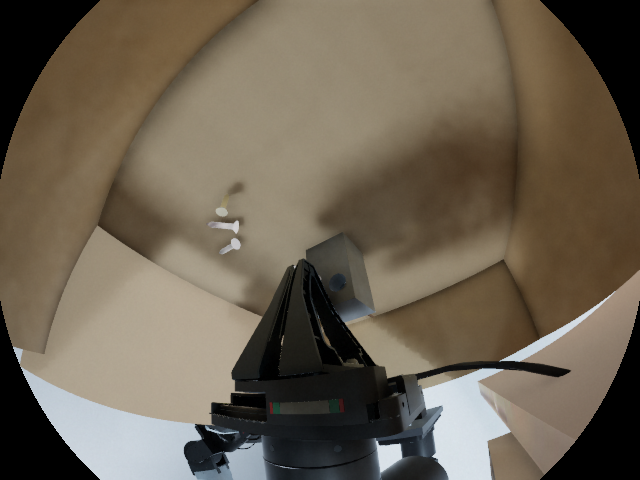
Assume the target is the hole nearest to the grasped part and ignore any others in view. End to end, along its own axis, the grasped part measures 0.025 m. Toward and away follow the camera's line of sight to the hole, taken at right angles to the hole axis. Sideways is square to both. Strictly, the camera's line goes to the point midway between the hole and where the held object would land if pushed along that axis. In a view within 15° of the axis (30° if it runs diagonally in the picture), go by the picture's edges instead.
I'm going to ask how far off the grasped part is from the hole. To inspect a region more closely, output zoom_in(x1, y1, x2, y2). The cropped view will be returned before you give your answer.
zoom_in(260, 220, 360, 320)
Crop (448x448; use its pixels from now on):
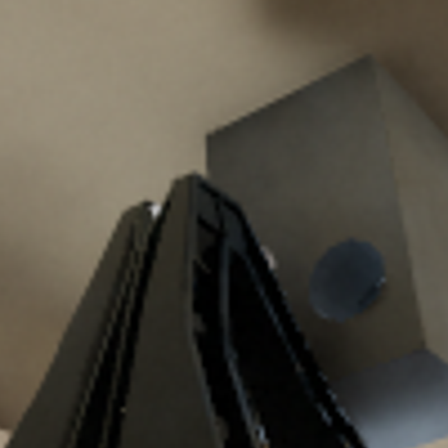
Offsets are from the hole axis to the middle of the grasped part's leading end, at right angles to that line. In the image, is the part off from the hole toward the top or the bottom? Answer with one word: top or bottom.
bottom
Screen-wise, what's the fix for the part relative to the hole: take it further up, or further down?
Take it further up on the screen.
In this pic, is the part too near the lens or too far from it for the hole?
Too far
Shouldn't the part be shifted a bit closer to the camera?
Yes
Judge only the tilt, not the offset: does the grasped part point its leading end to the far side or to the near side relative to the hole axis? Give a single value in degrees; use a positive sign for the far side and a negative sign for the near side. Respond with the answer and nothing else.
2
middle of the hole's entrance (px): [345, 279]
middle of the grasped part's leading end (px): [250, 273]
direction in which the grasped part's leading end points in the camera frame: [0.53, 0.50, 0.69]
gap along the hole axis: 0.54 cm
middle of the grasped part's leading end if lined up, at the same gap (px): [327, 266]
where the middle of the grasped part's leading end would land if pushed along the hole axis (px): [269, 285]
